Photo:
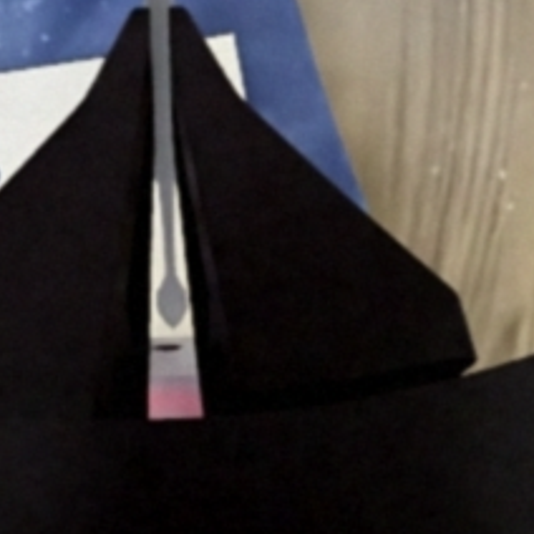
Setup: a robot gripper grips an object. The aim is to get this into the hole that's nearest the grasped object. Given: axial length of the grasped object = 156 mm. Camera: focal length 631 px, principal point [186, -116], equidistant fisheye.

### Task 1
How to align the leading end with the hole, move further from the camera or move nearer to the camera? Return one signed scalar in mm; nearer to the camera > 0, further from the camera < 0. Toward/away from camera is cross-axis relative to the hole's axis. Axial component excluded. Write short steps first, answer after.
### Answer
Leading end at [173, 329], hole at [166, 347]
Gap along the axis ≈ 9.6 mm
Pushed straight in, it lands at [175, 349]
Its miss has a component of 2.2 px nearer to the camera
Scale that way ≈ 3.0 px/mm
Offset = 2.2 / 3.0 = 0.7 mm
Answer: -0.7

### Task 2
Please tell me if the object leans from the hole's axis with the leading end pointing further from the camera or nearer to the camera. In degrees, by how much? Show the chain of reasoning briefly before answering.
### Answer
If it were straight, the object would be seen about 36° from end-on
It's seen about 40° from end-on
Its rear end leans 40 - 36 = 4° further from the camera, so its leading end points nearer to the camera
Answer: 4° nearer

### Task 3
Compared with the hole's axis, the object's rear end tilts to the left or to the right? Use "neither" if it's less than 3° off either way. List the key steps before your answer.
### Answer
Leading end at [173, 329]
50 mm back along its center line: [165, 175]
If it were straight, that would be at [162, 187]
The difference has a component of 4.5 px to the right
At about 4.99 px/mm, that's 4.5 / 4.99 = 0.9 mm
Its rear end leans asin(0.9 / 50) = 1° that way, so its leading end points to the left
Answer: neither

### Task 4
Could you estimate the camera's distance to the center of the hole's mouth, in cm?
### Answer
17.5 cm

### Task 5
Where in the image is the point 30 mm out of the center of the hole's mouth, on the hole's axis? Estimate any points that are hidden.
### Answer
[160, 278]
